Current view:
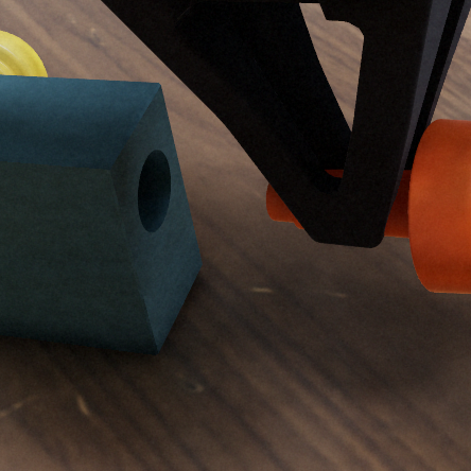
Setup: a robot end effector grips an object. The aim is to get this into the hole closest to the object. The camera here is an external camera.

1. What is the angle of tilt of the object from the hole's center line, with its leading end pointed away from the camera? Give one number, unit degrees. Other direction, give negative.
6
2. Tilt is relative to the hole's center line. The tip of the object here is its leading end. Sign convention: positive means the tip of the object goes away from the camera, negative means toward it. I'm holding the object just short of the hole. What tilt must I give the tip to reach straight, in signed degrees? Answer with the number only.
-6
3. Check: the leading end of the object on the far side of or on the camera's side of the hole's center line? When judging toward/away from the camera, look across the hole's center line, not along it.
Camera's side
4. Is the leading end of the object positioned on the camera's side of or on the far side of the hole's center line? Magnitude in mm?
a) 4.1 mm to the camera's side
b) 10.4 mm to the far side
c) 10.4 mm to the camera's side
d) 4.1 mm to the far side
c
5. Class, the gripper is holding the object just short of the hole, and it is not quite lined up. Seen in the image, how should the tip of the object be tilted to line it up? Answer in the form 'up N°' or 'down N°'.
up 2°
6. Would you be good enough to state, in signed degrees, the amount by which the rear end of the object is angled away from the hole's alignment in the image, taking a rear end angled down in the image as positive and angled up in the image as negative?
-2°
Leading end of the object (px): (274, 197)
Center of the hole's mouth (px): (154, 191)
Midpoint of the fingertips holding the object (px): (357, 226)
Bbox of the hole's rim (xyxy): [137, 149, 170, 232]
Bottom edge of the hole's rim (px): (151, 232)
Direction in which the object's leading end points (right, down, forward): [-0.87, -0.02, 0.50]
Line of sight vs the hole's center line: 67°
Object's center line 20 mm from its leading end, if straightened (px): (369, 205)
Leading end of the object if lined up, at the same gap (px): (290, 202)
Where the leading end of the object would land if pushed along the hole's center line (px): (136, 186)
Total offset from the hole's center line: 10.4 mm
